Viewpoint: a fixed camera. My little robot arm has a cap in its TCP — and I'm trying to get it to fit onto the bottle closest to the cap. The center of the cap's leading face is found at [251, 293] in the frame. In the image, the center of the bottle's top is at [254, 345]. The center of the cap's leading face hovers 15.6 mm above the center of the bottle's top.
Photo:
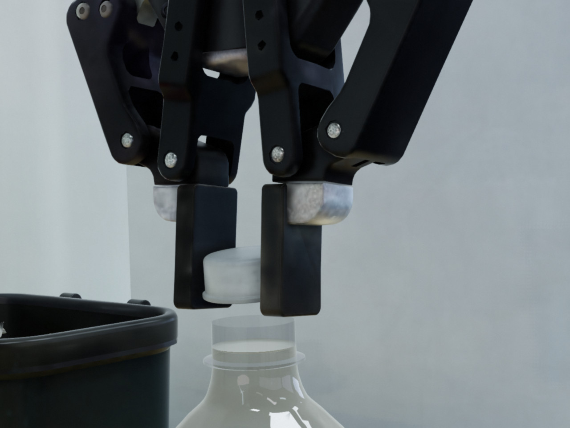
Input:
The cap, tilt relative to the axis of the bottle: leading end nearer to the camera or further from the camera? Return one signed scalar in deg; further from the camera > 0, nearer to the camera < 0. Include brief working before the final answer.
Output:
If it were straight, the cap would be seen about 83° from end-on
It's seen about 79° from end-on
Its top leans 83 - 79 = 4° nearer to the camera, so its leading end points further from the camera
=> 4
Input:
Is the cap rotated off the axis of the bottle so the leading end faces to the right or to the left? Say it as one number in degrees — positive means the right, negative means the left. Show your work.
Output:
Leading end at [251, 293]
10 mm back along its center line: [248, 260]
If it were straight, that would be at [250, 259]
The difference has a component of 2.0 px to the left
At about 3.35 px/mm, that's 2.0 / 3.35 = 0.6 mm
Its top leans asin(0.6 / 10) = 3° that way, so its leading end points to the right
=> 3
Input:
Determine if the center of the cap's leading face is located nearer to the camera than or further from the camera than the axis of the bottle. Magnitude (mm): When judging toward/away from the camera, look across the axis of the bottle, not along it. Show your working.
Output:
Leading end at [251, 293], bottle at [254, 345]
Gap along the axis ≈ 15.6 mm
Pushed straight on, it lands at [253, 344]
Its miss has a component of 0.1 px further from the camera
Scale that way ≈ 0.56 px/mm
Offset = 0.1 / 0.56 = 0.2 mm
=> 0.2 mm further
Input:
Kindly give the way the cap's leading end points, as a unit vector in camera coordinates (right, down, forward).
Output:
[0.09, 0.99, 0.13]
